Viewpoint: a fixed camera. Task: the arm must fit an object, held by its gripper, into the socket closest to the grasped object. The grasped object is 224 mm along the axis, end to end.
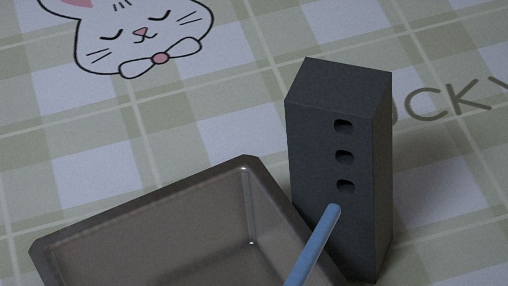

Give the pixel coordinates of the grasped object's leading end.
(335, 207)
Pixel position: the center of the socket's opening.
(344, 157)
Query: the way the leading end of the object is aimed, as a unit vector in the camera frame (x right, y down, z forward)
[0.38, -0.61, 0.69]
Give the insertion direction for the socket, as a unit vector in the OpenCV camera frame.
[0.34, -0.68, 0.65]
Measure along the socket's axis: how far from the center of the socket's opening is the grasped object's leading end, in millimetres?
24 mm
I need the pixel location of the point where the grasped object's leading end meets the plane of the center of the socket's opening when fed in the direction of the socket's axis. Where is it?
(355, 159)
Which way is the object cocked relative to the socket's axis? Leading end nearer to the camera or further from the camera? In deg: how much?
3 degrees further
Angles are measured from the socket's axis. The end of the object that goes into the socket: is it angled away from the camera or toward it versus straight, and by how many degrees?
Away from the camera, 3°
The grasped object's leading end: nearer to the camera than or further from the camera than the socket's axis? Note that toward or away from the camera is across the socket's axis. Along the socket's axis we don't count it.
Nearer
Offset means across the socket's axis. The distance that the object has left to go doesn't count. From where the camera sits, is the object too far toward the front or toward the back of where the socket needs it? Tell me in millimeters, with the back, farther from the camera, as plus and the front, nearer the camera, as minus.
-2 mm
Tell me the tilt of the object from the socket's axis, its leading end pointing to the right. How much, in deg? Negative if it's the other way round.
4
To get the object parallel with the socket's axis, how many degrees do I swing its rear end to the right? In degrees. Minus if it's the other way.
4
